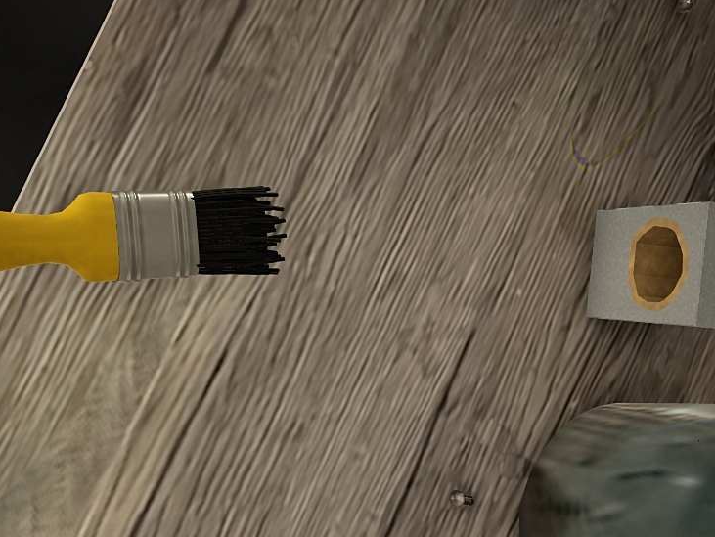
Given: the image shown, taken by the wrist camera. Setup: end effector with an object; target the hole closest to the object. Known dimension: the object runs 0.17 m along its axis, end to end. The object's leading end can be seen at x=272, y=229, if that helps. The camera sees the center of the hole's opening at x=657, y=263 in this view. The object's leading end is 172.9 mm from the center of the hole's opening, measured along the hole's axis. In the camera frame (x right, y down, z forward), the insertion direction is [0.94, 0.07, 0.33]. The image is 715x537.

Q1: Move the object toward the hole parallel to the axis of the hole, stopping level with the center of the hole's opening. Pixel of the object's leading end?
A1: x=665, y=274
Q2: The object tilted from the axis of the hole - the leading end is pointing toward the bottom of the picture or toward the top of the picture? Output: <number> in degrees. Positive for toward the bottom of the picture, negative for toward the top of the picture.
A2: -7
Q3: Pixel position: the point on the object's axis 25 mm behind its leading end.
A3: x=207, y=232
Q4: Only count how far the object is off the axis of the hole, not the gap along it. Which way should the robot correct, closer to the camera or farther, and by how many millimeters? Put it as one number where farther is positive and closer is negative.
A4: +4 mm
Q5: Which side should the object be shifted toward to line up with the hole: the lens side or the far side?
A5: the far side
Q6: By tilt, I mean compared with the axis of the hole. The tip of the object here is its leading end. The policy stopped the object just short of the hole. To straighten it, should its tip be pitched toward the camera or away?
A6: Its tip should be pitched toward the camera.
